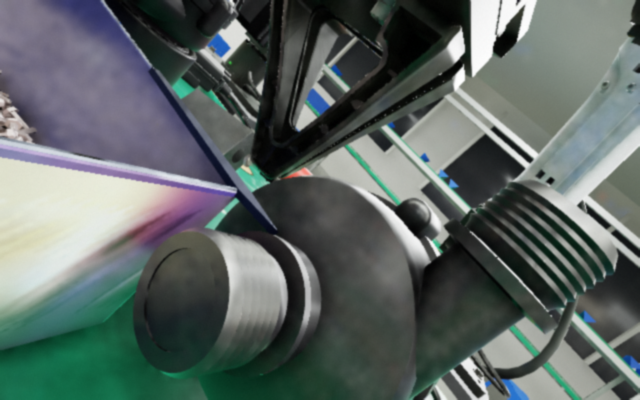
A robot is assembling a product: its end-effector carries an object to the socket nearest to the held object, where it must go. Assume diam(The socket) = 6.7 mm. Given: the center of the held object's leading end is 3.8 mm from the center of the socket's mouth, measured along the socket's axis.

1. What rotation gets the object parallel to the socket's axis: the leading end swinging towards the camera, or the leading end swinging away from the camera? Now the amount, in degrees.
away, 3 degrees
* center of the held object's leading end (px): (245, 158)
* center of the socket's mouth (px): (238, 155)
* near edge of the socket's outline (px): (234, 153)
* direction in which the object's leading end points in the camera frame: [-0.80, -0.57, 0.19]
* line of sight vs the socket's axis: 61 degrees
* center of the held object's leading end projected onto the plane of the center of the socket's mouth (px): (239, 152)
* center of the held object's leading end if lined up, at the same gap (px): (244, 161)
